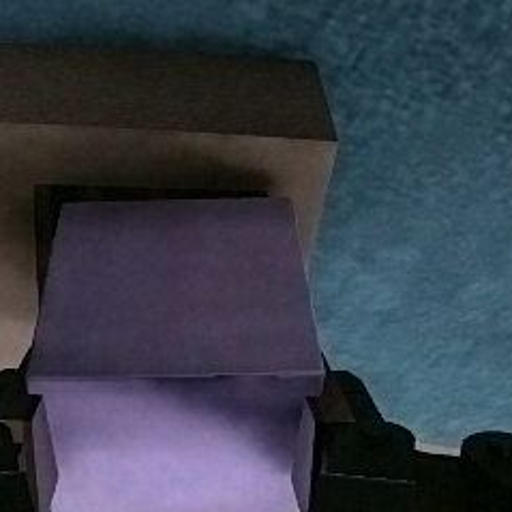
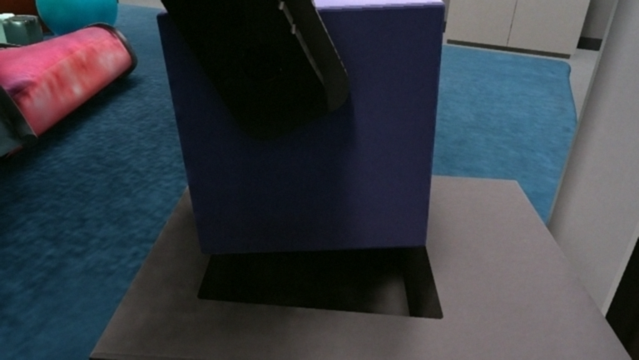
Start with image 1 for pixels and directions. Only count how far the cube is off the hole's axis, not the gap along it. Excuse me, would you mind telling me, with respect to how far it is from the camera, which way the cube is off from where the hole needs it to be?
Too near the camera

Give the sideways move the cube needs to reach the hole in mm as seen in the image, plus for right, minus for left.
-7.7 mm

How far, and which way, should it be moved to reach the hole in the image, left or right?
7.7 mm left

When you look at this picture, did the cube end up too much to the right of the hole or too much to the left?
right

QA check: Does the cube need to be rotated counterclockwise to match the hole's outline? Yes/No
No

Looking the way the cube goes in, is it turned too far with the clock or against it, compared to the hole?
Against it

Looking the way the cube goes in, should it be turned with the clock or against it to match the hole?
With it

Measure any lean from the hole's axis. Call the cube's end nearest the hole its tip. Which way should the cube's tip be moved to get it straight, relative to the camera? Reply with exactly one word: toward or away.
toward
